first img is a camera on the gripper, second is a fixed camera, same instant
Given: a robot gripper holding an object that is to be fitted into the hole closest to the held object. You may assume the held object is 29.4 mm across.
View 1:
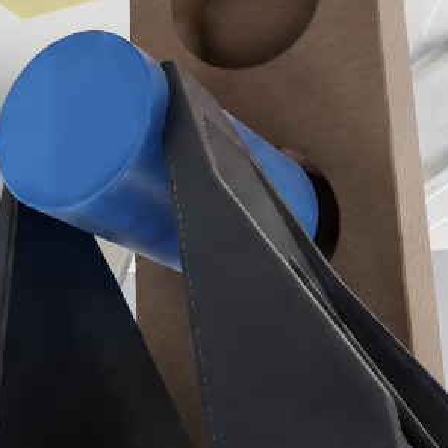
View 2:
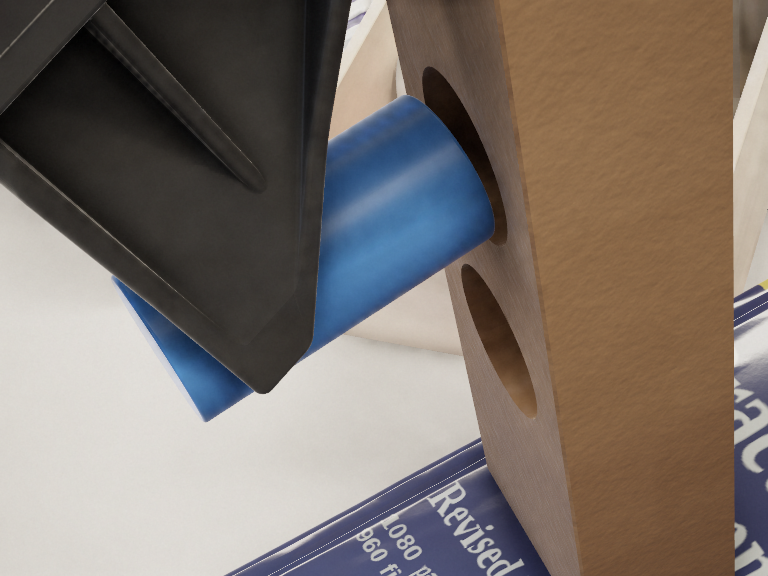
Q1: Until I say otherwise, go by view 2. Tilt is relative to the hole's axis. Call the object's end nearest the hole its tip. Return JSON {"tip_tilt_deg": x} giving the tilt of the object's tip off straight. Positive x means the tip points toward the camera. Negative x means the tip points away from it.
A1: {"tip_tilt_deg": -3.6}

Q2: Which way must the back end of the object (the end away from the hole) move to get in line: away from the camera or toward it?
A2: Away from the camera

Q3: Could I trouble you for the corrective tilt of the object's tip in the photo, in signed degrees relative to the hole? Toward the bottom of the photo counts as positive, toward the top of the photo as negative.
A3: +9.0°

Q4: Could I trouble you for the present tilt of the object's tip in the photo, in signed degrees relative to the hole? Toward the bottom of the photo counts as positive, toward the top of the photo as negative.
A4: -9.0°
